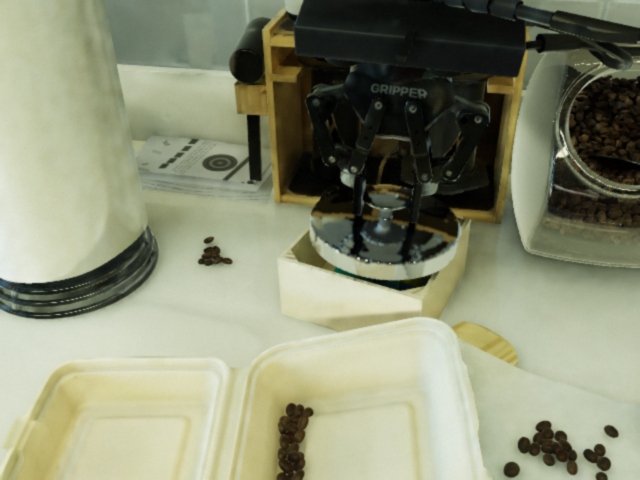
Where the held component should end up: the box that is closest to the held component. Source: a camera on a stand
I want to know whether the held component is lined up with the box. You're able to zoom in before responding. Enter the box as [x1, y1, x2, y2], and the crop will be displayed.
[160, 60, 540, 440]
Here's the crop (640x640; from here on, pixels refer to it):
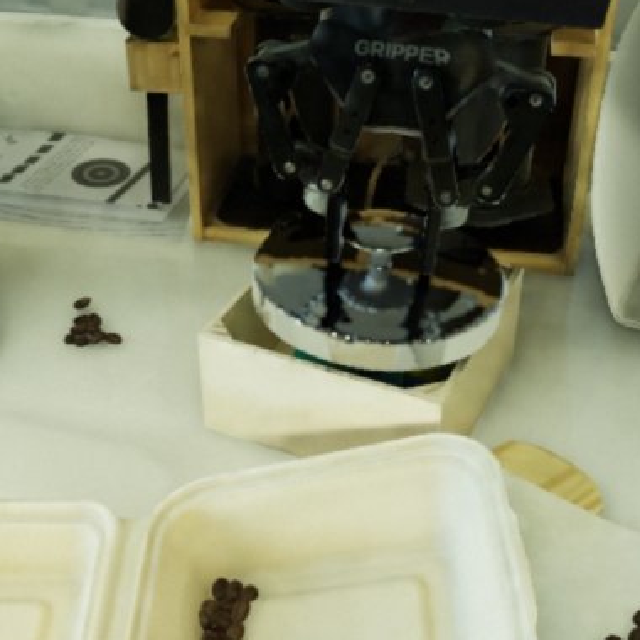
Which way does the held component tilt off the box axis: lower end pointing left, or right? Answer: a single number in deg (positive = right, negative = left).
-3
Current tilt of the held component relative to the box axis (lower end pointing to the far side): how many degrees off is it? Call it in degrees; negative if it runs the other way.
-1
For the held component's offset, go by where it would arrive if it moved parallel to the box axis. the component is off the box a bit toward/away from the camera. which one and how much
toward, 12.3 mm
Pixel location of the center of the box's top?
(367,299)
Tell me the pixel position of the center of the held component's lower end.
(376,296)
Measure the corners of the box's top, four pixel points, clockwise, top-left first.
(307,216), (524,266), (444,406), (196,334)
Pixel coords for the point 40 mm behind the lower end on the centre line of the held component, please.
(383,227)
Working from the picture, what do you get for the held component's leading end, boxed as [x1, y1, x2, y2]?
[251, 233, 501, 371]
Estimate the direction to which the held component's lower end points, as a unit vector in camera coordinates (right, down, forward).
[-0.04, 0.83, 0.55]
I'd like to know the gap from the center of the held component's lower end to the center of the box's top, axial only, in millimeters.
10.7 mm
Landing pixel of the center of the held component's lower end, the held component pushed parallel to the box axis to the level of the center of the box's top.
(375,313)
